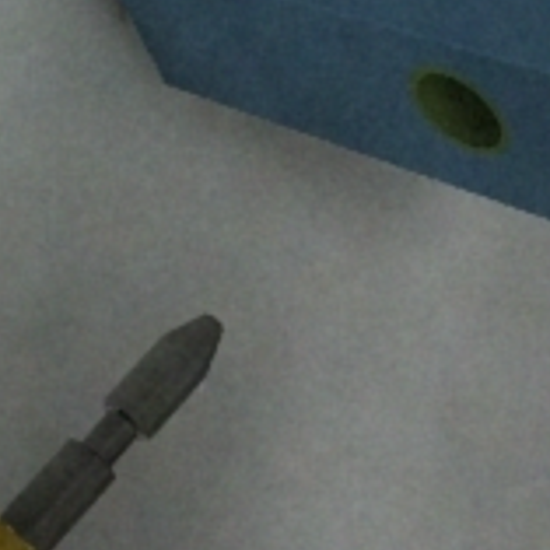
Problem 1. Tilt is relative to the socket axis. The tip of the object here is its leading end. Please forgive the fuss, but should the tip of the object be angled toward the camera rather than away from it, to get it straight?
No
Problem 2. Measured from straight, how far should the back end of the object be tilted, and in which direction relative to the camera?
3.3°, toward the camera
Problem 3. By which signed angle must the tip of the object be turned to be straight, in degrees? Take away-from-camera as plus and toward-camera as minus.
+3.3°
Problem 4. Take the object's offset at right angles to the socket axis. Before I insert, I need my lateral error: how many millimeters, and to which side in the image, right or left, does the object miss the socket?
4 mm, left
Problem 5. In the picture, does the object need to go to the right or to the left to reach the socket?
It needs to go to the right.
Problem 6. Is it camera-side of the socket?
No.
